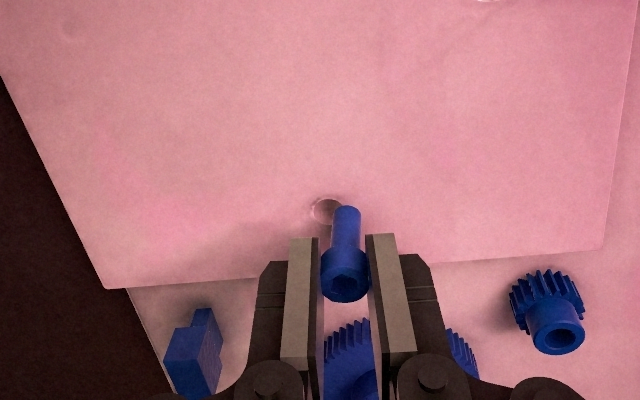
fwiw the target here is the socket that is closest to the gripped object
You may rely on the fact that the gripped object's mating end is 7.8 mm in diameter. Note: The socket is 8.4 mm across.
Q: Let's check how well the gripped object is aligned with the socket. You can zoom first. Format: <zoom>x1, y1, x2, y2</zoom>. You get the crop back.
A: <zoom>290, 130, 430, 270</zoom>
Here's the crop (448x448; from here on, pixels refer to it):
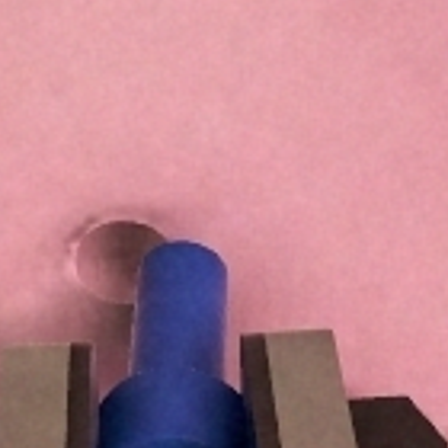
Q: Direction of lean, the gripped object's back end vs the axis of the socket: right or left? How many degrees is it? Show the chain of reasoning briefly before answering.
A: Leading end at [182, 273]
20 mm back along its center line: [174, 435]
If it were straight, that would be at [177, 424]
The difference has a component of 1.7 px left
At about 13.1 px/mm, that's 1.7 / 13.1 = 0.1 mm
Its back end leans asin(0.1 / 20) = 0° that way
Final answer: 0°
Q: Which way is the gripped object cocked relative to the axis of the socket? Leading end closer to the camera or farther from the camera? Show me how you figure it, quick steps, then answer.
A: If it were straight, the gripped object would be seen about 35° from end-on
It's seen about 38° from end-on
Its back end leans 38 - 35 = 3° farther from the camera, so its leading end points closer to the camera
Final answer: closer
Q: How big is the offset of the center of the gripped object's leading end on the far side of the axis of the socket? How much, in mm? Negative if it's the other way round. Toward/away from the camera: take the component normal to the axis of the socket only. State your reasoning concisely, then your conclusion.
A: Leading end at [182, 273], socket at [124, 263]
Gap along the axis ≈ 1.4 mm
Pushed straight in, it lands at [183, 264]
Its miss has a component of 3.4 px closer to the camera
Scale that way ≈ 9.52 px/mm
Offset = 3.4 / 9.52 = 0.4 mm
Final answer: -0.4
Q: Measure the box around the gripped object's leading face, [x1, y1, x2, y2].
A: [137, 237, 228, 308]
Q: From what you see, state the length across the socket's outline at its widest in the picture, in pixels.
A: 96 px
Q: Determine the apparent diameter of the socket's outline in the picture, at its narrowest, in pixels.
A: 80 px
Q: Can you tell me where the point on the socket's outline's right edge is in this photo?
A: [173, 267]
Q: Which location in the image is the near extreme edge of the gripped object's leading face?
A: [185, 237]
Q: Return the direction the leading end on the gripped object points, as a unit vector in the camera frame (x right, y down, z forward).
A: [0.07, -0.60, 0.80]
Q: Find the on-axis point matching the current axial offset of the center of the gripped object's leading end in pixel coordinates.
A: [123, 273]
